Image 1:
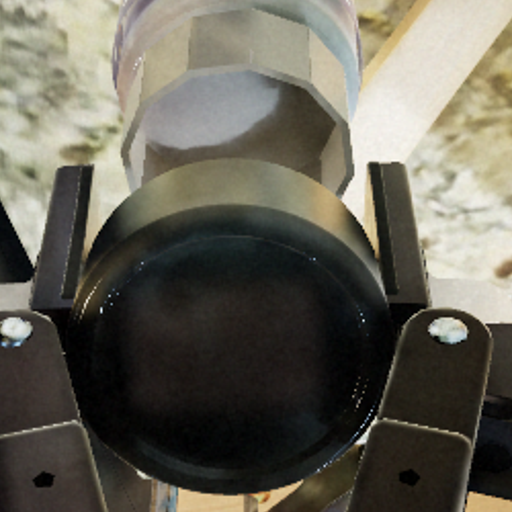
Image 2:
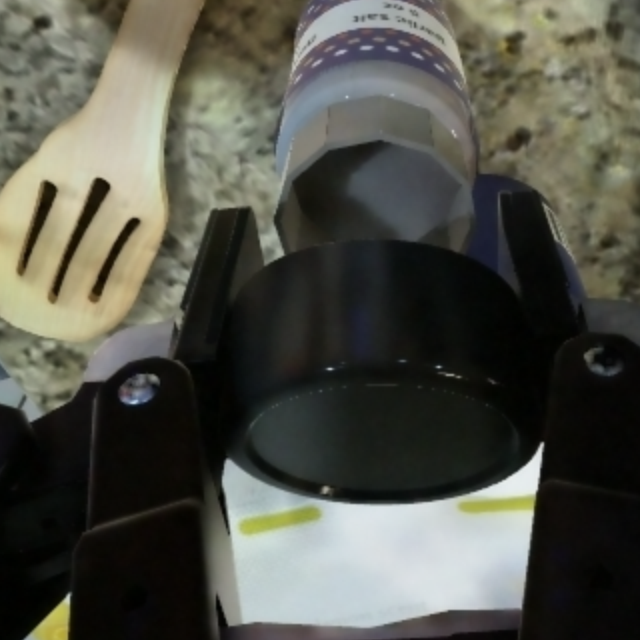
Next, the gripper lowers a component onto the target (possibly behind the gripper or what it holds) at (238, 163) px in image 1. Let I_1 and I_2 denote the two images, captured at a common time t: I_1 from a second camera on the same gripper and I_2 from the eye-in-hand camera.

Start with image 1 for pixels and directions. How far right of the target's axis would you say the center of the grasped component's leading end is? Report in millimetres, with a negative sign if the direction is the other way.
-0.2
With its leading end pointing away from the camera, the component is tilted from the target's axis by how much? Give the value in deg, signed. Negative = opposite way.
17
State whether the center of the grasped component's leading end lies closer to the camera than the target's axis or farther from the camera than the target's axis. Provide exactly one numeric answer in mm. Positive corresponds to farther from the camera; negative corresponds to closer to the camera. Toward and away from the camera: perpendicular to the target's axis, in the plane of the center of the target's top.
2.3
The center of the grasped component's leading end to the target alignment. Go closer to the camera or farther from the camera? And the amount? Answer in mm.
Closer, 2.3 mm
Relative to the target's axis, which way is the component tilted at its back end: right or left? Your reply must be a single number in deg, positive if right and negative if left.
0
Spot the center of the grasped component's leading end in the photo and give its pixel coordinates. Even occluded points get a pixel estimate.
(234, 295)
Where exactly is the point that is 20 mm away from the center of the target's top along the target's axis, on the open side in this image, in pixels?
(237, 238)
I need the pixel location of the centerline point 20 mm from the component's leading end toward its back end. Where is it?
(232, 358)
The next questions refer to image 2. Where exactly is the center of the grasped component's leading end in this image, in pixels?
(376, 320)
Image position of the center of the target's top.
(375, 224)
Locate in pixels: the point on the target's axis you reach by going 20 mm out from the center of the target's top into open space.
(376, 289)
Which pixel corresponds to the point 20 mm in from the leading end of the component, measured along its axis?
(380, 443)
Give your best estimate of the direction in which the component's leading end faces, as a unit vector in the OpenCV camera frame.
[-0.05, -0.73, 0.68]
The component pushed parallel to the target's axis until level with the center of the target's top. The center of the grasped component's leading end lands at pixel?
(375, 214)
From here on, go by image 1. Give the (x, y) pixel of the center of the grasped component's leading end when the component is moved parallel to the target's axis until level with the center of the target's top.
(237, 174)
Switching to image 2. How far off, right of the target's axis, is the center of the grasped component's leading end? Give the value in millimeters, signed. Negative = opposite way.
0.1
